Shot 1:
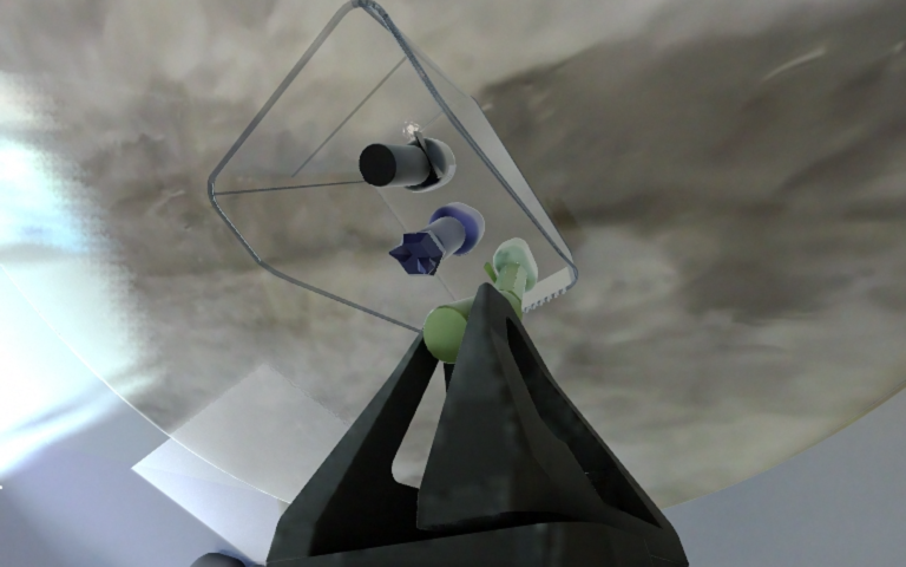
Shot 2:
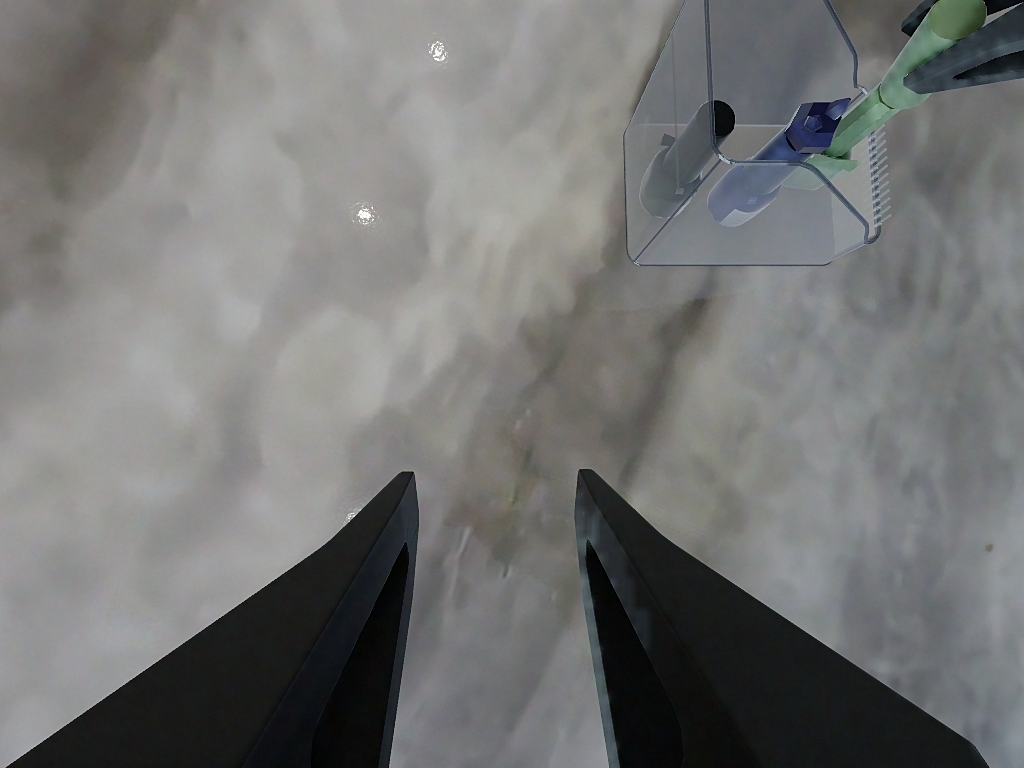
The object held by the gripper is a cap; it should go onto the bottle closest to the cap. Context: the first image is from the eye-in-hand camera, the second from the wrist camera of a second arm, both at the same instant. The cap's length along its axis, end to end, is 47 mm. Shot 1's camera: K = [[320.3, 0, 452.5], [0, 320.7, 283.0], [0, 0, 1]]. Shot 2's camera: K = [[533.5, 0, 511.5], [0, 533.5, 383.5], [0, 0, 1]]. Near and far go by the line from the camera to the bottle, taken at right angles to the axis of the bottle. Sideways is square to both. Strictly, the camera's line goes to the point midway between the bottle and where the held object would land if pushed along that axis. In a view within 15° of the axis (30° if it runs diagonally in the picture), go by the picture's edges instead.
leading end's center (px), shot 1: (499, 313)
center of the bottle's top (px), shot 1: (504, 305)
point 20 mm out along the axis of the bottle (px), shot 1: (499, 325)
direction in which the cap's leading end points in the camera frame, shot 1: [0.48, -0.06, 0.87]
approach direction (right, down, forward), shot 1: [0.26, -0.33, 0.91]
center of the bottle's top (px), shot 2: (893, 93)
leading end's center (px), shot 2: (906, 86)
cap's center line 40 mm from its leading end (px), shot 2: (948, 28)
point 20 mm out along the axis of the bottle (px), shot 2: (929, 63)
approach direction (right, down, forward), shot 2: [-0.04, 0.08, 1.00]
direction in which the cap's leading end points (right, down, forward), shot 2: [0.31, 0.01, 0.95]
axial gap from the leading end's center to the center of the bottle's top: 7 mm
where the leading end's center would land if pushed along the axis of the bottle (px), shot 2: (894, 96)
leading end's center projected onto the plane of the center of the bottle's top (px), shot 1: (501, 307)

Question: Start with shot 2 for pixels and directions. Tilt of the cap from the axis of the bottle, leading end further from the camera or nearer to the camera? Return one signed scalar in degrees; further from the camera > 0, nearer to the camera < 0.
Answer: 18

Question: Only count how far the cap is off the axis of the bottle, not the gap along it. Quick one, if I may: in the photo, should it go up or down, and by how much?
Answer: Up, 1 mm

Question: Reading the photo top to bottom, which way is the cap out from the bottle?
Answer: Toward the bottom

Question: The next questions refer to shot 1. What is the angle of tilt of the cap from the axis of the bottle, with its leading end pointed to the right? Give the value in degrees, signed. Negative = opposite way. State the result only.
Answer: 17

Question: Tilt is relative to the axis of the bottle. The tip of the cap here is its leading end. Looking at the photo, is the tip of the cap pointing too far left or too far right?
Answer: It's pointing too far right.
